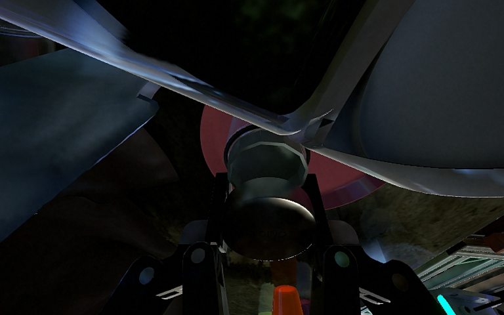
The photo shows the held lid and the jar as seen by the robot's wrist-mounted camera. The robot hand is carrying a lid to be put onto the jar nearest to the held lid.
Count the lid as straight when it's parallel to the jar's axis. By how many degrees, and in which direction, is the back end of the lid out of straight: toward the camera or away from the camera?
9°, toward the camera

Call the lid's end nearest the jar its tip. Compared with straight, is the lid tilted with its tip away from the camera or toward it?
It's tilted with its tip away from the camera.

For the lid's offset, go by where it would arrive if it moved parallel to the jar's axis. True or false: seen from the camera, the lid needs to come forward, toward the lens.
True

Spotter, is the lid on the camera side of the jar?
No
